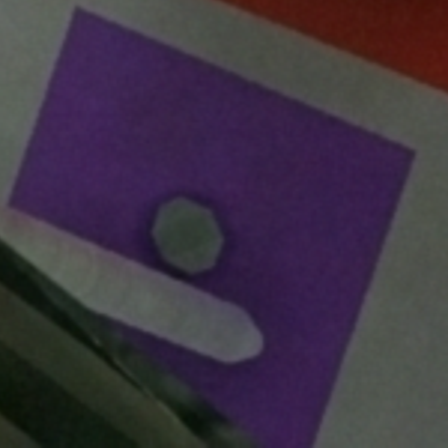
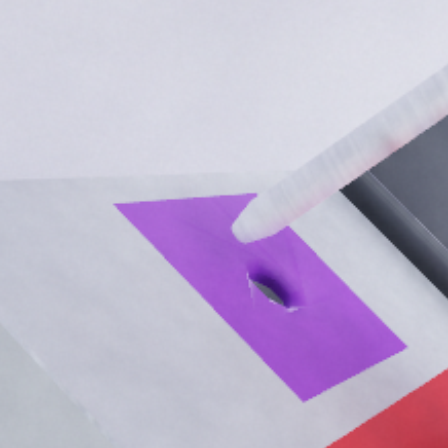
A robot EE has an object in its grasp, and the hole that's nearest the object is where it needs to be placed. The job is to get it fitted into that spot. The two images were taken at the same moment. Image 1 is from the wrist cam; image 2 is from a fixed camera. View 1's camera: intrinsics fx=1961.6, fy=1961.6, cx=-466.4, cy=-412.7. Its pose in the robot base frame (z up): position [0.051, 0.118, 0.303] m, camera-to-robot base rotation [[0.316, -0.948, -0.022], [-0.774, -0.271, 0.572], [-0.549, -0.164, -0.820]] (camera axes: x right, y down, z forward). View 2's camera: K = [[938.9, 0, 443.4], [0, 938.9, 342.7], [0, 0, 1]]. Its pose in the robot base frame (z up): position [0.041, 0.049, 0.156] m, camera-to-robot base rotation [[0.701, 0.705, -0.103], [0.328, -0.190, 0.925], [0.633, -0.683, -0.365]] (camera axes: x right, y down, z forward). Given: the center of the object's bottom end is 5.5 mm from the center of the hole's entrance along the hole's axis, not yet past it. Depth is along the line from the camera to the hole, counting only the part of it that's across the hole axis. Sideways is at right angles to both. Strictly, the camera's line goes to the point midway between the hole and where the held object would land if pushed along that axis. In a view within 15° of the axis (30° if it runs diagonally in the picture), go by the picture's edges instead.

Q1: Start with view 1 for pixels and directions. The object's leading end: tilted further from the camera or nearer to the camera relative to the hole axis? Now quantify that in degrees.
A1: 3° nearer
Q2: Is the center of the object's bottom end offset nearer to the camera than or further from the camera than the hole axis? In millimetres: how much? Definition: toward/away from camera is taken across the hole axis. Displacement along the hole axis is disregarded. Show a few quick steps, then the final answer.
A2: View 1: leading end at (249, 342), hole at (180, 238)
View 2: leading end at (236, 235), hole at (276, 283)
Let g be the gap along the axis, d the offset away from view 1's camera, and s the offset downward in view 1
s ≈ 10.6 mm
In view 1 it looks -1.7 mm out along the axis: 0.29 g + 0.95 d - 0.08 s = -1.7
In view 2 it looks 1.6 mm out along the axis: 0.9 g + 0.36 d - 0.23 s = 1.6
Solving: g = 5.5 mm, d = -2.6 mm
Answer: 2.6 mm nearer
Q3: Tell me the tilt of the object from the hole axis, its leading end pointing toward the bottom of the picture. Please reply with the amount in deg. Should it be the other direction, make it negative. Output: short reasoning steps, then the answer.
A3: Leading end at (249, 342)
30 mm back along its center line: (80, 271)
If it were straight, that would be at (156, 398)
The difference has a component of 147.6 px toward the top of the picture
At about 13.51 px/mm, that's 147.6 / 13.51 = 10.9 mm
Its back end leans asin(10.9 / 30) = 21° that way, so its leading end points toward the bottom of the picture
Answer: 21
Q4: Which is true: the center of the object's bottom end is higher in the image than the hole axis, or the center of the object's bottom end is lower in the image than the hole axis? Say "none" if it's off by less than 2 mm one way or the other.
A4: Lower
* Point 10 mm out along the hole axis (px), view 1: (150, 249)
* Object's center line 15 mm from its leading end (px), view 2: (334, 167)
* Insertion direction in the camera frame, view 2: [-0.63, 0.68, 0.36]
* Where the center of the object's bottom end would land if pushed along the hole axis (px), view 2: (212, 267)
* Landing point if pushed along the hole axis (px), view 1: (264, 333)
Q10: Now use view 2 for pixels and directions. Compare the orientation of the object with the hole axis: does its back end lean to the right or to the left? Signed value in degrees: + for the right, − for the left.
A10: 17
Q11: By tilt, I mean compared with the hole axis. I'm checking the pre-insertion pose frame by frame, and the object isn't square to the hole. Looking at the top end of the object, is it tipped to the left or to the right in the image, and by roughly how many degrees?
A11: To the right, about 17°
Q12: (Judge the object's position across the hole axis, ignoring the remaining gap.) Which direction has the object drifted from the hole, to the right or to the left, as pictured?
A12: It has drifted to the left.
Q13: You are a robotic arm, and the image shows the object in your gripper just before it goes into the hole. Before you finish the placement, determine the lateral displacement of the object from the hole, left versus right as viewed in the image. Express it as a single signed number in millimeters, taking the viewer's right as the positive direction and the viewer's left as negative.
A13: -7.7 mm
